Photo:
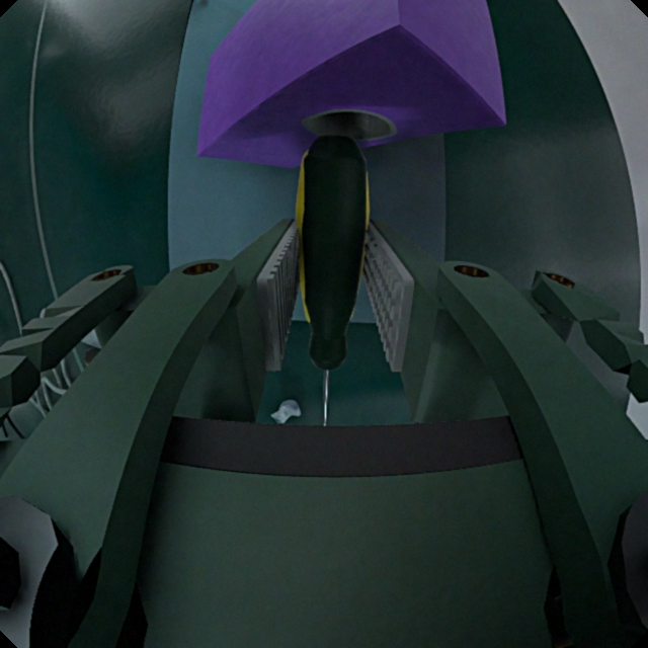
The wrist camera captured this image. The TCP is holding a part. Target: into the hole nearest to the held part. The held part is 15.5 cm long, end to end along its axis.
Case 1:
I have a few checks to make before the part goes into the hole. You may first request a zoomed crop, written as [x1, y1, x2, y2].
[180, 0, 510, 330]
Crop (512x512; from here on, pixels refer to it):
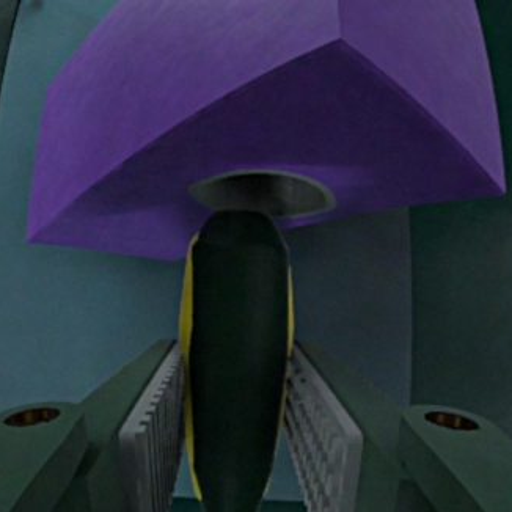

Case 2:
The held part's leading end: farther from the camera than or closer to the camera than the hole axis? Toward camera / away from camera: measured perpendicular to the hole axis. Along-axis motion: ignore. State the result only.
farther

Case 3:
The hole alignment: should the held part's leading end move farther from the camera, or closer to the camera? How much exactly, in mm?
closer, 4.3 mm

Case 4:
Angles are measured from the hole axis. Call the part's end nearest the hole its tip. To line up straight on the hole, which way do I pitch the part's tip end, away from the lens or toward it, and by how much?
Away from the lens, 9°

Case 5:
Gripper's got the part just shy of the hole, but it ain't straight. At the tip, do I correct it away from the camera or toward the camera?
Away

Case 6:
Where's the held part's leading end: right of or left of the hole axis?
left
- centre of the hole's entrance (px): (263, 197)
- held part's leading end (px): (240, 209)
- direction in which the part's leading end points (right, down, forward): [0.03, -0.91, -0.41]
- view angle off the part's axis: 79°
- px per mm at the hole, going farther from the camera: 1.6
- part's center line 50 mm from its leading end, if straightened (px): (232, 420)
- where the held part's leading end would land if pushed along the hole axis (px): (240, 202)
